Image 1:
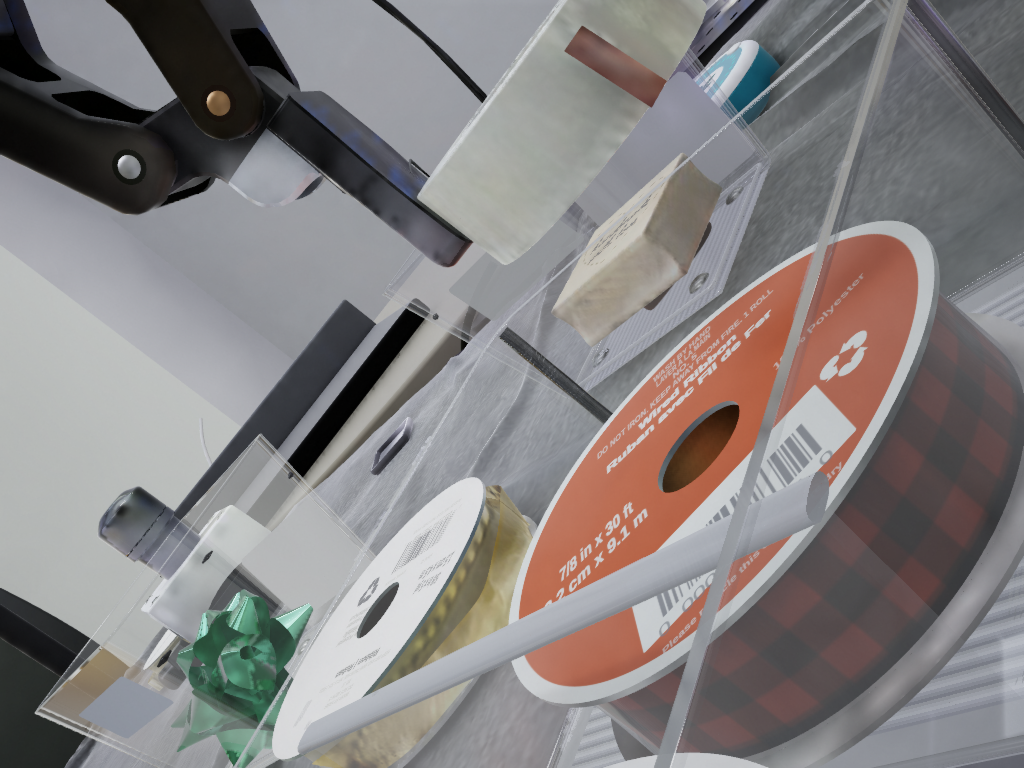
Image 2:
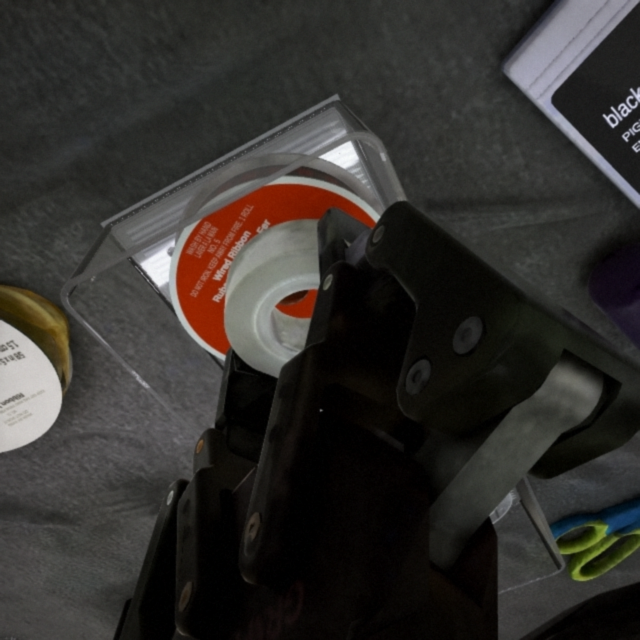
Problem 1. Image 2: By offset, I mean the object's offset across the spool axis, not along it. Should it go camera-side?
No.
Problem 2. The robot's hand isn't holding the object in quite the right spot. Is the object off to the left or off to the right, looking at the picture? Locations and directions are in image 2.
It's off to the right.
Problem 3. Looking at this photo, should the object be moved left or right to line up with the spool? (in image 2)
It should be moved left.
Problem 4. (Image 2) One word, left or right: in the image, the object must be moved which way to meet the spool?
left
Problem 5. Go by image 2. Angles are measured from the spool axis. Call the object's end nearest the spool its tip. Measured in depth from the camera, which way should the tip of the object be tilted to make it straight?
Away from the camera
